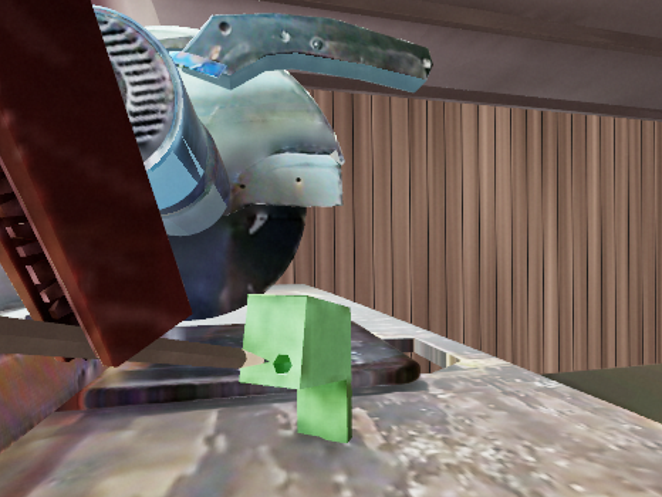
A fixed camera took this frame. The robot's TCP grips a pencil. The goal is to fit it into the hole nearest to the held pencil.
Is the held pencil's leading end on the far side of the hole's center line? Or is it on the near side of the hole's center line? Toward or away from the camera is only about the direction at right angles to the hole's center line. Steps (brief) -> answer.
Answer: Leading end at [268, 361], hole at [282, 364]
Gap along the axis ≈ 6.0 mm
Pushed straight in, it lands at [277, 360]
Its miss has a component of 5.3 px to the far side
Scale that way ≈ 2.37 px/mm
Offset = 5.3 / 2.37 = 2.2 mm
Answer: far side
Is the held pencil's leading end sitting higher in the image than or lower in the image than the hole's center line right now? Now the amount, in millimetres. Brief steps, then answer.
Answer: Leading end at [268, 361], hole at [282, 364]
Gap along the axis ≈ 6.0 mm
Pushed straight in, it lands at [277, 360]
Its miss has a component of 4.0 px toward the top of the picture
Scale that way ≈ 2.77 px/mm
Offset = 4.0 / 2.77 = 1.4 mm
Answer: higher, 1.4 mm
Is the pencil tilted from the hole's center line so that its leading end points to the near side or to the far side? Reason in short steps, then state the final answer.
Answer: If it were straight, the pencil would be seen about 31° from end-on
It's seen about 36° from end-on
Its rear end leans 36 - 31 = 5° to the far side, so its leading end points to the near side
Answer: near side
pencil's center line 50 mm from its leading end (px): [149, 349]
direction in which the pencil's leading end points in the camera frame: [0.43, 0.27, 0.86]
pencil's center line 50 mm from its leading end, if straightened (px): [158, 368]
